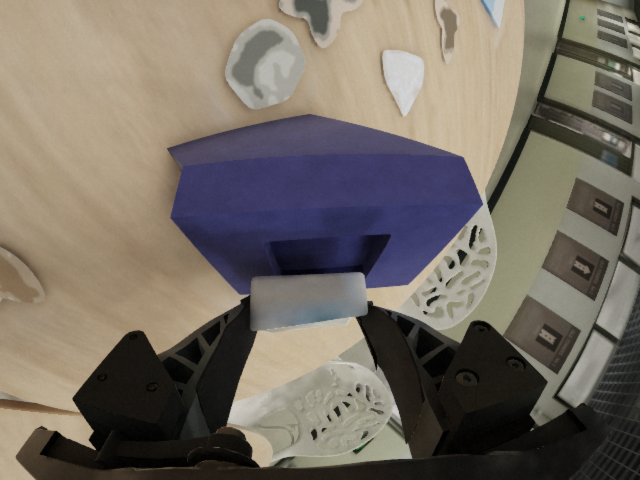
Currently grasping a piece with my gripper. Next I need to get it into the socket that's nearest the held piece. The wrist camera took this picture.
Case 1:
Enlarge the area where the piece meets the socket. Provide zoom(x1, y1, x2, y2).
zoom(180, 150, 430, 400)
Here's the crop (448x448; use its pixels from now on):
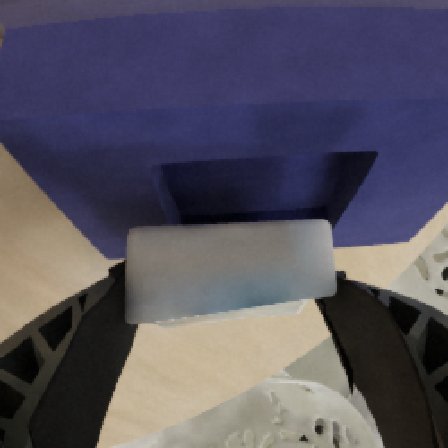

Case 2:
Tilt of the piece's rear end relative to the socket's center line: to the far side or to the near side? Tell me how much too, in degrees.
far side, 4 degrees

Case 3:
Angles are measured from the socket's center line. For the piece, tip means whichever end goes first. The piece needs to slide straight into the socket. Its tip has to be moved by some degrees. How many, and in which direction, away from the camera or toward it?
4 degrees, away from the camera.

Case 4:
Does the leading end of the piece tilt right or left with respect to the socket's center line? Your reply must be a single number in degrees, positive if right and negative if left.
1

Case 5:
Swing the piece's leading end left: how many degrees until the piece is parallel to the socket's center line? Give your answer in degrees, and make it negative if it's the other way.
1

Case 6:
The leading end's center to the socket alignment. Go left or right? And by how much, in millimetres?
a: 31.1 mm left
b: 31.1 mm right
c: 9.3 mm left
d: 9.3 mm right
d

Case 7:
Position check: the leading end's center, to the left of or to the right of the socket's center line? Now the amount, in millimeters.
left, 9.3 mm

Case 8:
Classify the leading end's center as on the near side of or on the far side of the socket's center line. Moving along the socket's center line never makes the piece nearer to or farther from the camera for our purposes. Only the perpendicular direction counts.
far side

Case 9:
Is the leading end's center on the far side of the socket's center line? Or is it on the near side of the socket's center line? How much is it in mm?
far side, 13.3 mm
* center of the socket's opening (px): (259, 208)
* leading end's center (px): (230, 248)
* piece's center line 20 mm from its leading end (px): (232, 314)
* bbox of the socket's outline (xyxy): [143, 150, 380, 245]
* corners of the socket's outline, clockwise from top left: (143, 162), (380, 150), (333, 236), (178, 245)
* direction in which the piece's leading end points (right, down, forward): [-0.04, -0.92, 0.38]
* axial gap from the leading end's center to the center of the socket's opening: 7.4 mm
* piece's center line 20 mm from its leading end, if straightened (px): (233, 313)
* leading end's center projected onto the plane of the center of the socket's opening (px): (228, 225)
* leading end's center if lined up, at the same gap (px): (261, 233)
